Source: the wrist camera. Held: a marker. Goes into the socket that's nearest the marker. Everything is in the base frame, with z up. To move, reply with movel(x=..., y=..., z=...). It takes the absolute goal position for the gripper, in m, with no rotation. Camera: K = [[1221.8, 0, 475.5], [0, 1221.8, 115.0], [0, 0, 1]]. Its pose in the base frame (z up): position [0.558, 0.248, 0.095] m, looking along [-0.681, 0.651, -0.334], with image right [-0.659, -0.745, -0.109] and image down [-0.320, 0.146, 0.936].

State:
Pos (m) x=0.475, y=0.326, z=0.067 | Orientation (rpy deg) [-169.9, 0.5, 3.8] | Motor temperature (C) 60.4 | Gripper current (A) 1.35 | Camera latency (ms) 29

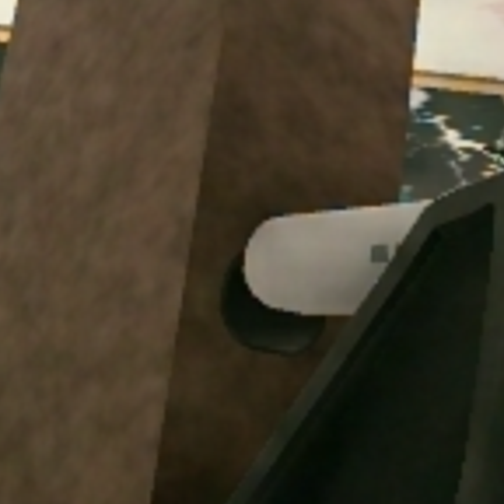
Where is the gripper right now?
x=0.475, y=0.326, z=0.067

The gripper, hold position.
movel(x=0.475, y=0.326, z=0.067)
